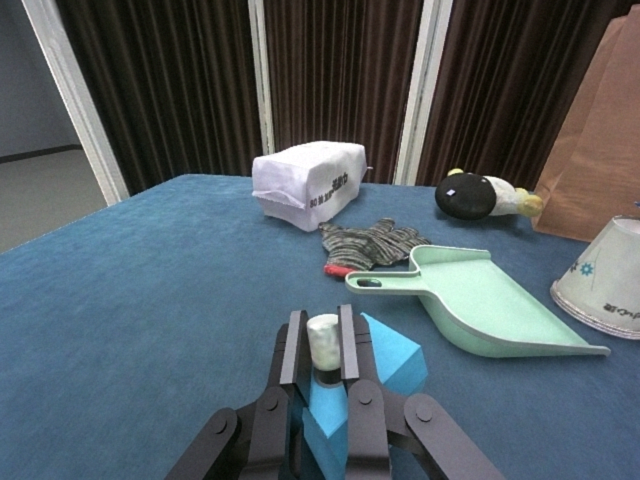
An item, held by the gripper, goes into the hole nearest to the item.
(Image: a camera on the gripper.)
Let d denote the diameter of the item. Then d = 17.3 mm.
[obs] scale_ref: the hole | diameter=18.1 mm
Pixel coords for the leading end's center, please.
(330, 361)

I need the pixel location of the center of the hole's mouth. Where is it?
(333, 368)

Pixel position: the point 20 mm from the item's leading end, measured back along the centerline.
(323, 322)

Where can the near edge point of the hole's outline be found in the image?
(340, 382)

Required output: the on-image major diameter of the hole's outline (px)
37 px

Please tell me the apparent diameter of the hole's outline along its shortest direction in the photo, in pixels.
29 px

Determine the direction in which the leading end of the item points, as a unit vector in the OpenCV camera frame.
[0.16, 0.99, 0.04]

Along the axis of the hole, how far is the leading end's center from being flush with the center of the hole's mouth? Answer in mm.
5.1 mm

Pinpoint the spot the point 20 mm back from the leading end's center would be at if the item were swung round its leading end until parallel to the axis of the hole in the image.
(317, 331)

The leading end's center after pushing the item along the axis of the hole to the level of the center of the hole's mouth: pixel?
(333, 368)

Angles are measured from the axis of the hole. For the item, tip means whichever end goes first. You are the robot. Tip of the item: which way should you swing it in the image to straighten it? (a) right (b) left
a

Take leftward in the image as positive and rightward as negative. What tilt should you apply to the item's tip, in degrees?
-14°

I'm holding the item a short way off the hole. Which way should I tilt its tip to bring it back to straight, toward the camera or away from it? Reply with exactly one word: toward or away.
away
